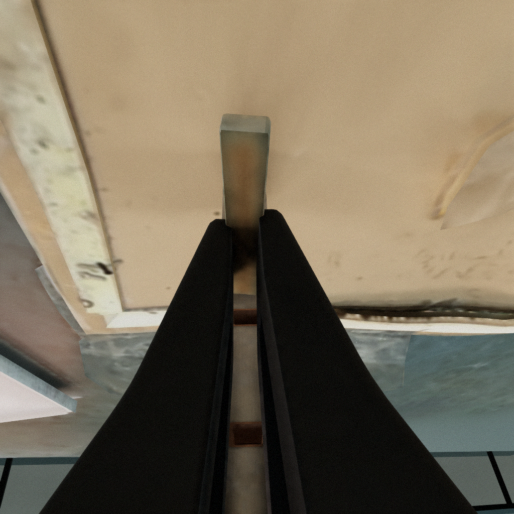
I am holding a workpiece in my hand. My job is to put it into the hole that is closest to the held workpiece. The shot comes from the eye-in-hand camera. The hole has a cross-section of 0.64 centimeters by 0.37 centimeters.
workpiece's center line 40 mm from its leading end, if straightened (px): (239, 118)

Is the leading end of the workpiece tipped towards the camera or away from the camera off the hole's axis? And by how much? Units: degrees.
away, 7.4 degrees

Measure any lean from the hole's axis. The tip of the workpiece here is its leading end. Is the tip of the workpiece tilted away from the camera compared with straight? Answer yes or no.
yes
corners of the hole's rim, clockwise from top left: (232, 310), (260, 309), (260, 324), (232, 324)
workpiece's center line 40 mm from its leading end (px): (245, 146)

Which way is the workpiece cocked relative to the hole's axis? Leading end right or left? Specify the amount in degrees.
left, 0.8 degrees
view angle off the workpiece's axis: 24.9 degrees
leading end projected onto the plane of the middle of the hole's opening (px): (245, 316)
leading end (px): (244, 288)

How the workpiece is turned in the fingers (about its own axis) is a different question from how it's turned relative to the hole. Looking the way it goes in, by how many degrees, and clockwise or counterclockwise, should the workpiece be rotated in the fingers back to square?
It should be rotated 5.0° counterclockwise back to square.

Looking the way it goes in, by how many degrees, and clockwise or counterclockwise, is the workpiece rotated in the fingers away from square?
It's rotated 5.0° clockwise away from square.
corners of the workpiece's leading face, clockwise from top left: (231, 281), (258, 283), (257, 296), (230, 294)
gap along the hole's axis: 11.9 mm
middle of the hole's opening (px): (246, 317)

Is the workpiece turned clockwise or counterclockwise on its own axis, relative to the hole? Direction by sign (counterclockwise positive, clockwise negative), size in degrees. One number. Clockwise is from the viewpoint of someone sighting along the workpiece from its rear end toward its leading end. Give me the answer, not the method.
-5.2

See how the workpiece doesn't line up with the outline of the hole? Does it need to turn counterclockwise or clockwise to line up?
counterclockwise
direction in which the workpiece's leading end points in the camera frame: [-0.03, 0.49, 0.87]
